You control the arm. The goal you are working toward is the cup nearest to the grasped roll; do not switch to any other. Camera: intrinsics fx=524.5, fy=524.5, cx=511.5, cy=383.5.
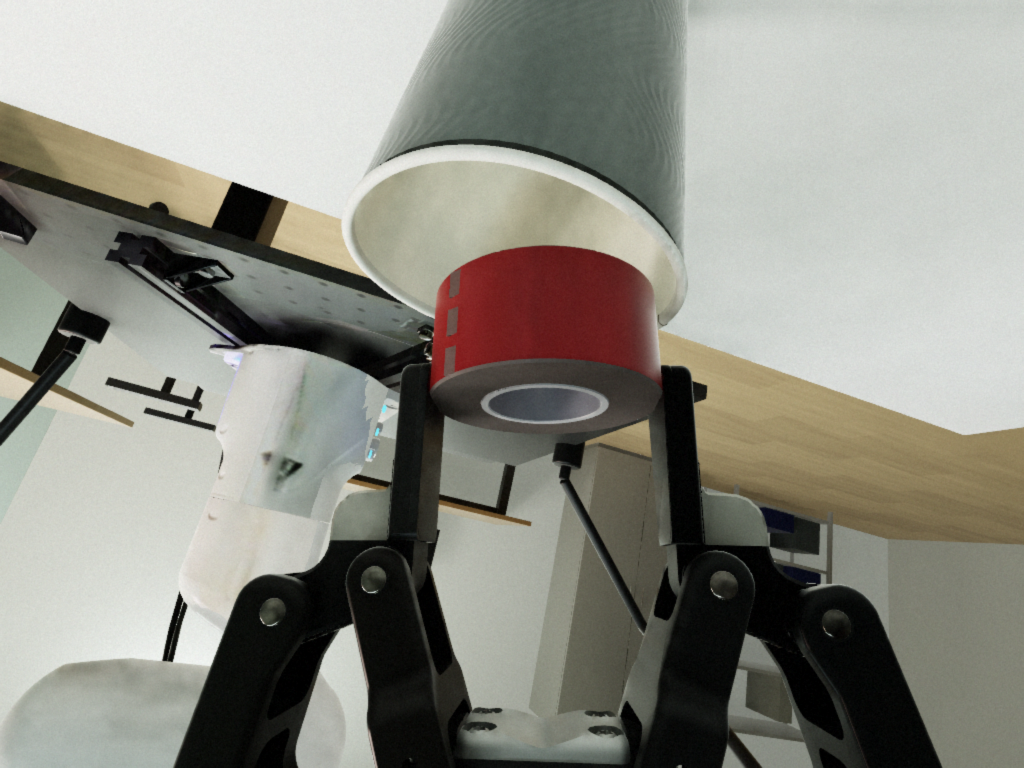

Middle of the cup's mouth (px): (510, 277)
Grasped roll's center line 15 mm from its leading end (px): (543, 363)
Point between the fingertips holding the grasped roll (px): (544, 367)
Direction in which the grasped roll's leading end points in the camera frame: [0.02, -0.94, 0.34]
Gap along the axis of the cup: 0.9 cm
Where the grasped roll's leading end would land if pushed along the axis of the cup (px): (549, 276)
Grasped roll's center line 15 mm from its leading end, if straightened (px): (531, 363)

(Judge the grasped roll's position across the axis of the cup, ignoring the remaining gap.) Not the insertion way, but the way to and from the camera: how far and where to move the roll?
5 mm farther from the camera

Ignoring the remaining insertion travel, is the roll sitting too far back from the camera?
No.

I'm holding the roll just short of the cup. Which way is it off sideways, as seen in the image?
Right.

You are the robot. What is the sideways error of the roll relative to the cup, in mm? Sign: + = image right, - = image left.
+10 mm

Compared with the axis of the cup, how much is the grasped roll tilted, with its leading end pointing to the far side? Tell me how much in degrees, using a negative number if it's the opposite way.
3
